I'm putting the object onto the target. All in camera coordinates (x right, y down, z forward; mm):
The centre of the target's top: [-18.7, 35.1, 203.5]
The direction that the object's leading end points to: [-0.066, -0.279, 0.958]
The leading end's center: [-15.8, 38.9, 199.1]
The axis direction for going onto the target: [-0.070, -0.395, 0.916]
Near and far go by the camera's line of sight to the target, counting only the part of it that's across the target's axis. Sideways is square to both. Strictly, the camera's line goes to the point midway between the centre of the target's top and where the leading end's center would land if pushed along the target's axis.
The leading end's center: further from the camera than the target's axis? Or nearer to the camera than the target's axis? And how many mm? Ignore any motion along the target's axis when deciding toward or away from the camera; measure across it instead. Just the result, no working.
2 mm further

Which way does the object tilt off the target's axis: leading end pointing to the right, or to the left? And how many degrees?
0.5 degrees right

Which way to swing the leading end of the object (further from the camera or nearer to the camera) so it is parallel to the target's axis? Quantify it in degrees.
7.1 degrees nearer

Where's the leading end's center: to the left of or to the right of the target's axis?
right
